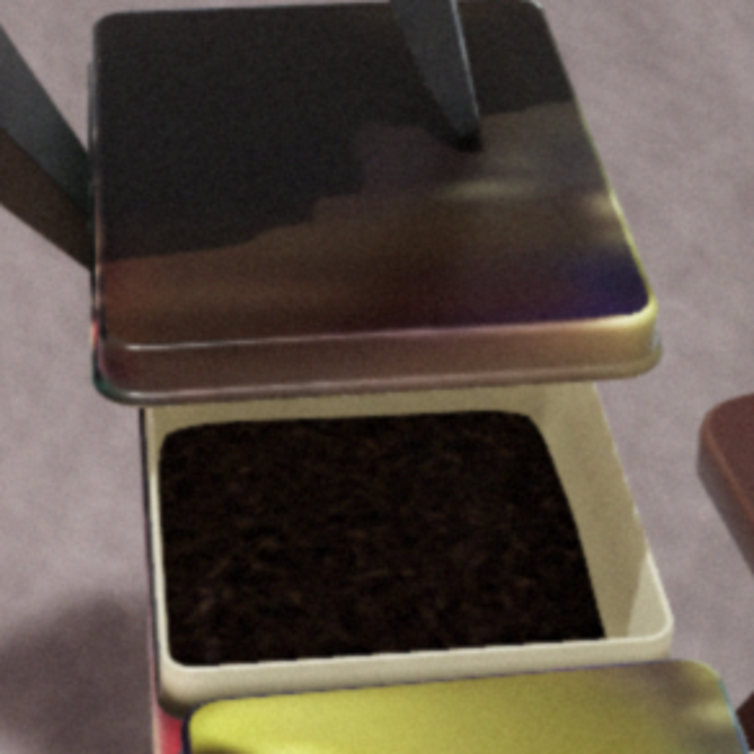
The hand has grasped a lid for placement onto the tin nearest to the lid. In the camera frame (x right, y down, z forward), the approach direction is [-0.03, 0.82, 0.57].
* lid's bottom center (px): (348, 201)
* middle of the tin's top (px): (382, 443)
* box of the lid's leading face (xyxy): [86, 38, 672, 414]
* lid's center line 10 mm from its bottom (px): (348, 153)
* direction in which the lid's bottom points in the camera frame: [-0.02, 0.83, 0.56]
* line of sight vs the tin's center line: 53°
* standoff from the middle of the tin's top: 47.9 mm
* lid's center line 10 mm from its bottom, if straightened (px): (348, 153)

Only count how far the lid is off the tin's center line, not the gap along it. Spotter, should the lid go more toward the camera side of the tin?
Yes

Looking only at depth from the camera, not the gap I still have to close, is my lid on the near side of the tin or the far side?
It's on the far side.

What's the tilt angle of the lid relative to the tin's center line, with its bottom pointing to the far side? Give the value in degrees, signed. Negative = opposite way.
-1

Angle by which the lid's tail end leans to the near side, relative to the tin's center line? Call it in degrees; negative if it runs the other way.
-1

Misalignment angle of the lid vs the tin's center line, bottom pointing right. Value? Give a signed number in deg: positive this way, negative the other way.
1

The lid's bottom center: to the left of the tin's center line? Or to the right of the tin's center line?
left

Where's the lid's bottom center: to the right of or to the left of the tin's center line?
left

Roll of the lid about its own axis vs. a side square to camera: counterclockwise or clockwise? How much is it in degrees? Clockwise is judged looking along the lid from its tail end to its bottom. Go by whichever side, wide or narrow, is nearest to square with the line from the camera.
6° counterclockwise
